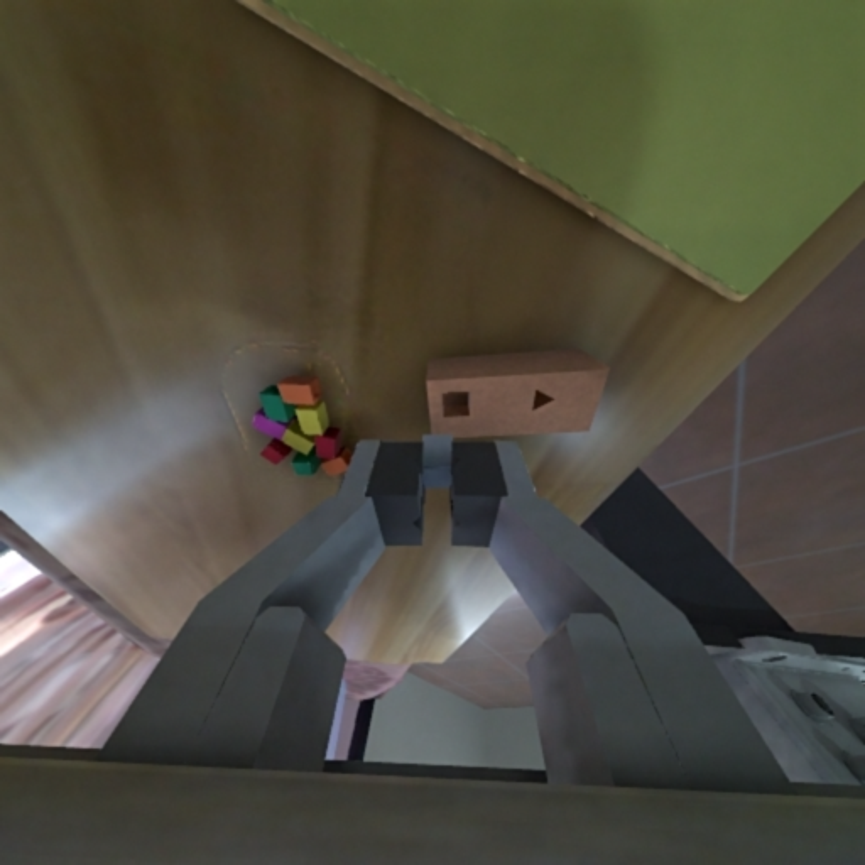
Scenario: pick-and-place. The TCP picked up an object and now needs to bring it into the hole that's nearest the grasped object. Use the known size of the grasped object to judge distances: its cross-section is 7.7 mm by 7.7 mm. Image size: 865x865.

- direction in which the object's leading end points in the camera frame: [0.03, -0.63, 0.77]
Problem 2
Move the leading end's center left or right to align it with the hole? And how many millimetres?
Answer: 5.6 mm right
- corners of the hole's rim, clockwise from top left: [441, 393], [469, 391], [469, 415], [443, 417]
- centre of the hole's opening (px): [455, 404]
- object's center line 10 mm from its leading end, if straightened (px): [437, 471]
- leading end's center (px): [437, 445]
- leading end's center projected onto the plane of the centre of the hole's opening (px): [438, 417]
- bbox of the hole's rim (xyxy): [441, 391, 469, 417]
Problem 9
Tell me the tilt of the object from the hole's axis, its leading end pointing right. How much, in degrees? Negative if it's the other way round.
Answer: 0
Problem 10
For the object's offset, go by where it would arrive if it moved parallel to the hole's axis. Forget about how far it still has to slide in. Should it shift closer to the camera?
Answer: Yes
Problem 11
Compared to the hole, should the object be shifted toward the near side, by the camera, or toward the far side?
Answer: Toward the near side, 4.1 mm.
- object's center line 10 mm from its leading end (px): [437, 474]
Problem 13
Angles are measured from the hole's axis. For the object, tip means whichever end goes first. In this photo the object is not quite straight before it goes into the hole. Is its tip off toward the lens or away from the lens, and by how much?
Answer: Toward the lens, 5°
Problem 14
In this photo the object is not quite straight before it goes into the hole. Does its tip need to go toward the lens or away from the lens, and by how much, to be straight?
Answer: Away from the lens, 5°
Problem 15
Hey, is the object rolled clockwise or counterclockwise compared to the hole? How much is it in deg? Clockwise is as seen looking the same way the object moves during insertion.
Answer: 3° clockwise
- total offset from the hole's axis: 7.0 mm
